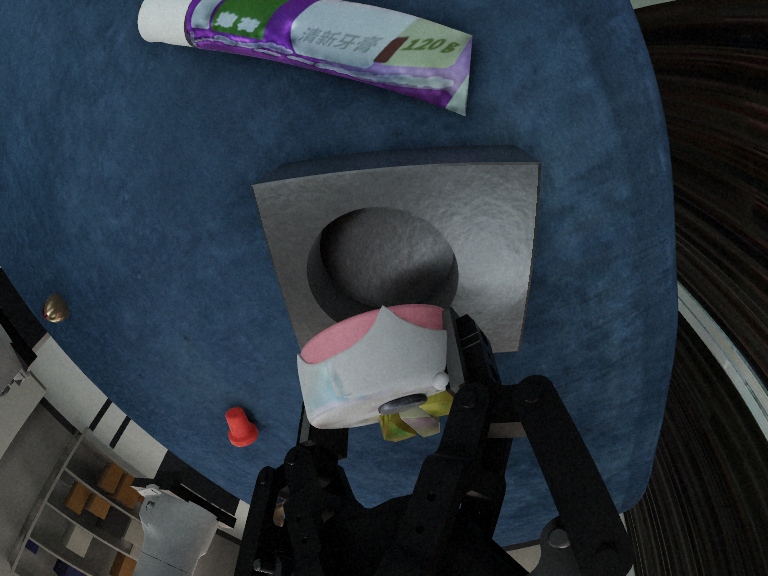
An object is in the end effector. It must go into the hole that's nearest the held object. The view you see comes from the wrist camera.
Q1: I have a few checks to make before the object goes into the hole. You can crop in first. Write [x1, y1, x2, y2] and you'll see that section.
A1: [130, 100, 530, 500]
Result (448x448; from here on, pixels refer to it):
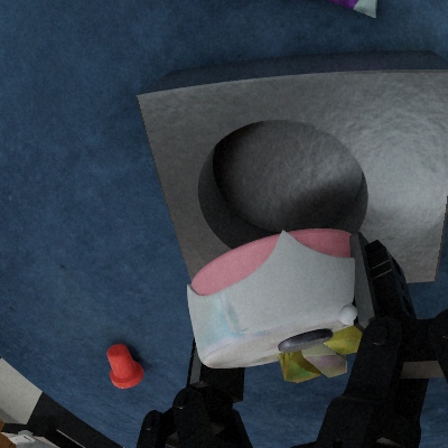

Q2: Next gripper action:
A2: Swing the object's rear end 23° left and 25° toward the camera, pivoting on its leading end. Move the object 2 mm left and 15 mm toward the camera. Then push it straight in.
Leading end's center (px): (276, 270)
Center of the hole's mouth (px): (281, 201)
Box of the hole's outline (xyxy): [197, 120, 368, 266]
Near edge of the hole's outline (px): (294, 120)
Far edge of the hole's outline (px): (271, 265)
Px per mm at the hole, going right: 2.4
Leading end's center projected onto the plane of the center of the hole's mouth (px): (282, 231)
